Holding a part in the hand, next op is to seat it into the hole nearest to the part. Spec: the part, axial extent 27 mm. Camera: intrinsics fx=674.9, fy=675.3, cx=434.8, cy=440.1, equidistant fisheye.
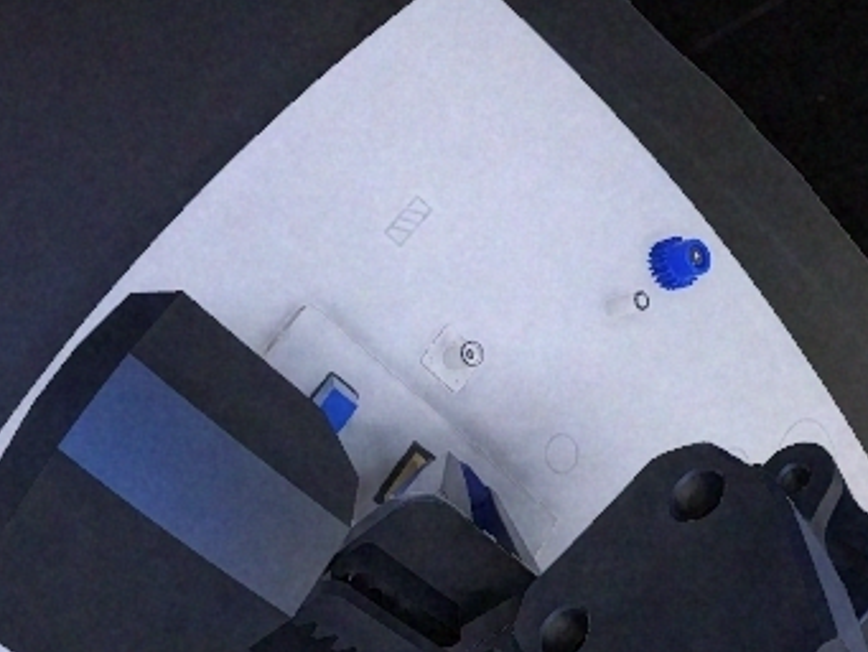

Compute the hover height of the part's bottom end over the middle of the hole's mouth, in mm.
10.5 mm

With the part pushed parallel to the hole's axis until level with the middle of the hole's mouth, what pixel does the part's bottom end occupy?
(405, 482)

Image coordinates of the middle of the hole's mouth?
(410, 483)

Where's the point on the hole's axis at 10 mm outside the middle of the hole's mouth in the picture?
(422, 485)

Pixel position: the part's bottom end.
(418, 484)

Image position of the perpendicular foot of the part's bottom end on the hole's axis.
(423, 485)

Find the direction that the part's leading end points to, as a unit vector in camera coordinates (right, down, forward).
[-0.38, -0.17, 0.91]
